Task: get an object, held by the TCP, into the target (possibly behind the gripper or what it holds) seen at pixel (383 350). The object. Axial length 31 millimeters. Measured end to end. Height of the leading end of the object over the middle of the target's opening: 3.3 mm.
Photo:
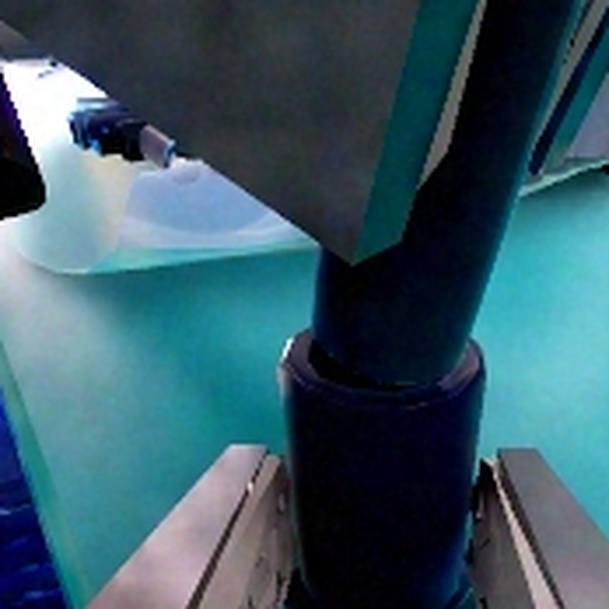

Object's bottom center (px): (387, 339)
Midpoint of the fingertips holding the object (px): (526, 40)
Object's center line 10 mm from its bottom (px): (416, 206)
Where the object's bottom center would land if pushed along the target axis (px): (387, 377)
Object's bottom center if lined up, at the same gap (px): (383, 313)
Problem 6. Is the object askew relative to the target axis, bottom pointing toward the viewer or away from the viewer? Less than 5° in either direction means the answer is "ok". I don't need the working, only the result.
Away
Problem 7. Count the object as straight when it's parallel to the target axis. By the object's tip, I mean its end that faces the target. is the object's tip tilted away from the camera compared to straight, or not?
yes
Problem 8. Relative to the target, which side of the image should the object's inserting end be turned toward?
Right
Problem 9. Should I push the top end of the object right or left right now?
Left
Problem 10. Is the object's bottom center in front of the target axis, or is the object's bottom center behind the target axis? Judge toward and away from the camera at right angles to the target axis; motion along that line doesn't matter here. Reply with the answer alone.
In front
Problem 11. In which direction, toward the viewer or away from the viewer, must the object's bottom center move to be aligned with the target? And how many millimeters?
Away, 5 mm
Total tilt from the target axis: 12°
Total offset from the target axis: 5 mm
